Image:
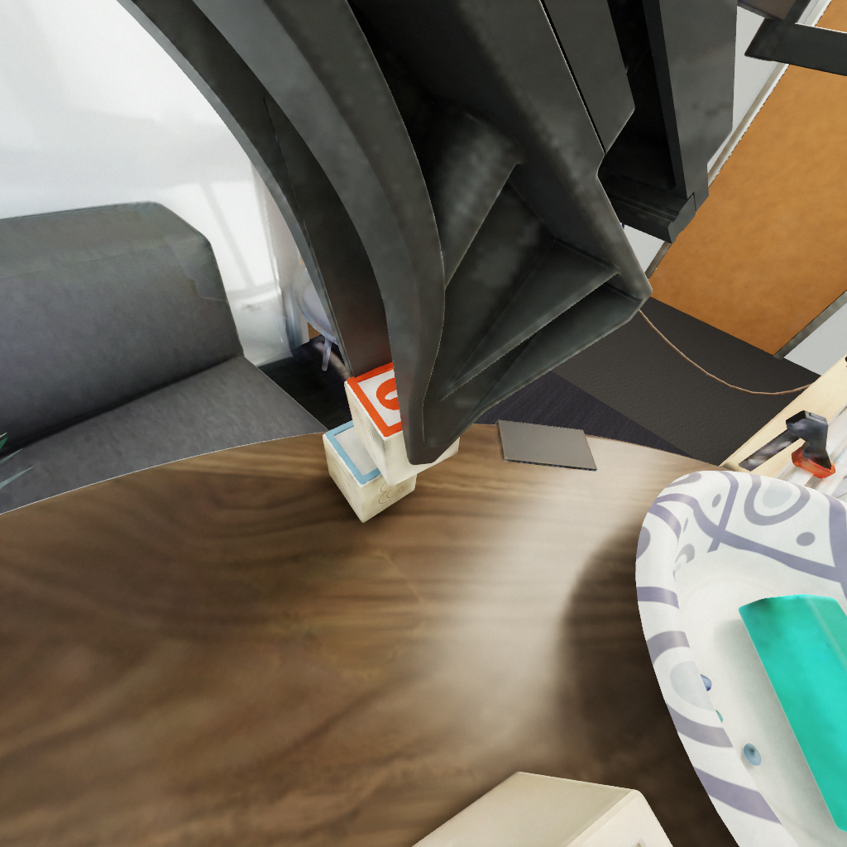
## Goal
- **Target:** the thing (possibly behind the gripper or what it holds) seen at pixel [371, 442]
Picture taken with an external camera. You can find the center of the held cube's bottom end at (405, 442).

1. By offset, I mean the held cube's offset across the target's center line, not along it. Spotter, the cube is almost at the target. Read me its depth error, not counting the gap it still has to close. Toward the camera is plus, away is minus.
+1.4 mm

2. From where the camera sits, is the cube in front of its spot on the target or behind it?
in front

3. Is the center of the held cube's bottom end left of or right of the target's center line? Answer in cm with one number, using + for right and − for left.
1.35

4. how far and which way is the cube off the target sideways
13.5 mm right

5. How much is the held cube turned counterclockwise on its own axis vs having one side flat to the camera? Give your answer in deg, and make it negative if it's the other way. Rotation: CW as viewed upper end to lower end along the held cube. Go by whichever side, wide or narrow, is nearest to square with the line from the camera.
30.7

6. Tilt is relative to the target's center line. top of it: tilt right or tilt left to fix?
right

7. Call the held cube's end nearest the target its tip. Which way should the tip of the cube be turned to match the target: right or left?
Left

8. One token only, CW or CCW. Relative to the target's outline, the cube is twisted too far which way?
CW

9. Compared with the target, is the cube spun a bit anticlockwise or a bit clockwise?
clockwise

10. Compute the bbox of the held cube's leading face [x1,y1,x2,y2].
[354, 404, 458, 488]

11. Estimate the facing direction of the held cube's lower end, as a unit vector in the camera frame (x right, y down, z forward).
[-0.04, 0.64, 0.77]

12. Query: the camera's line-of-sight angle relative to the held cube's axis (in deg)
36.5°

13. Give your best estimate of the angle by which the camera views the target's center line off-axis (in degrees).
38.0°

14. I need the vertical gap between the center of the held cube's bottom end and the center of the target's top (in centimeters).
0.41 cm

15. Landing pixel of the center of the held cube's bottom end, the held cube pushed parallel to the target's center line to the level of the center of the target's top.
(404, 448)
